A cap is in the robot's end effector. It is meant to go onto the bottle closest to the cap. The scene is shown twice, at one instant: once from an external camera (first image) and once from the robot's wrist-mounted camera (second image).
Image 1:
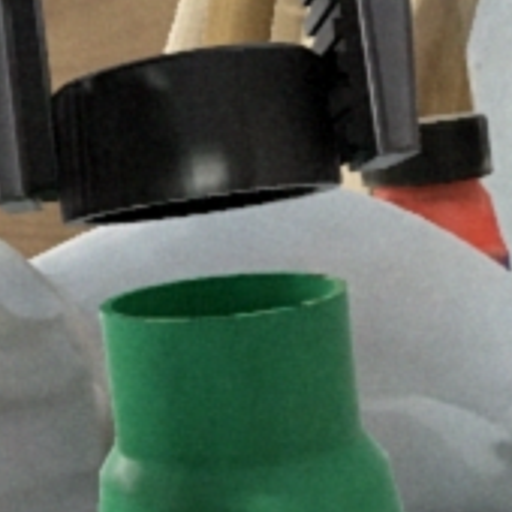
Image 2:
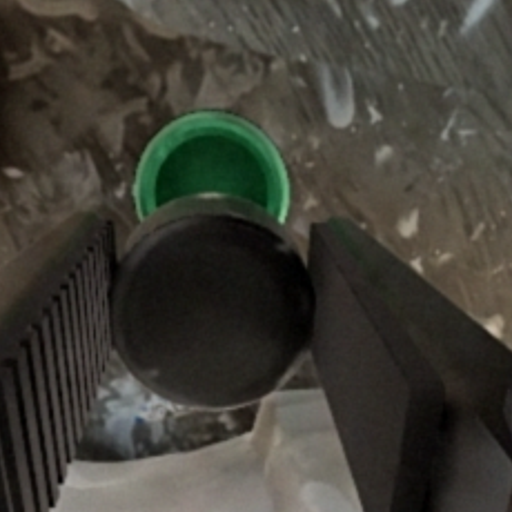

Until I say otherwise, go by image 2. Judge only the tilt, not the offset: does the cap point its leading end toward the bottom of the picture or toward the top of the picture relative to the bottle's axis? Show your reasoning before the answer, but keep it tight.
Leading end at (211, 288)
10 mm back along its center line: (212, 306)
If it were straight, that would be at (211, 297)
The difference has a component of 10.0 px toward the bottom of the picture
At about 5.65 px/mm, that's 10.0 / 5.65 = 1.8 mm
Its tail end leans asin(1.8 / 10) = 10° that way, so its leading end points toward the top of the picture
Final answer: Up
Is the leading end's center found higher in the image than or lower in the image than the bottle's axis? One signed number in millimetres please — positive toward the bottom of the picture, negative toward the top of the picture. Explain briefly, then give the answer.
Leading end at (211, 288), bottle at (211, 196)
Gap along the axis ≈ 8.9 mm
Pushed straight on, it lands at (212, 281)
Its miss has a component of 84.5 px toward the bottom of the picture
Scale that way ≈ 5.1 px/mm
Offset = 84.5 / 5.1 = 16.6 mm
Final answer: 16.6
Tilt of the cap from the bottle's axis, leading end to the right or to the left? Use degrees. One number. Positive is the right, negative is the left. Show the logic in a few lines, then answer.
Leading end at (211, 288)
10 mm back along its center line: (212, 306)
If it were straight, that would be at (211, 297)
The difference has a component of 0.8 px to the right
At about 5.71 px/mm, that's 0.8 / 5.71 = 0.1 mm
Its tail end leans asin(0.1 / 10) = 1° that way, so its leading end points to the left
Final answer: -1
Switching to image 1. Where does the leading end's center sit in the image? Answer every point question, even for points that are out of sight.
(198, 206)
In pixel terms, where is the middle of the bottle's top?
(220, 294)
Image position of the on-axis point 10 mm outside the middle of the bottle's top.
(210, 210)
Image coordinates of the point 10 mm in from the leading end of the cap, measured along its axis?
(187, 131)
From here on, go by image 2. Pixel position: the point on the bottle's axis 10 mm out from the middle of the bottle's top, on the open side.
(210, 197)
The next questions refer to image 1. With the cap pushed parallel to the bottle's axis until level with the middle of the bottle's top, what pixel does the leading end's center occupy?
(206, 273)
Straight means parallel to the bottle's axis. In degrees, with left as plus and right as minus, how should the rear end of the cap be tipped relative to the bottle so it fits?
-2°
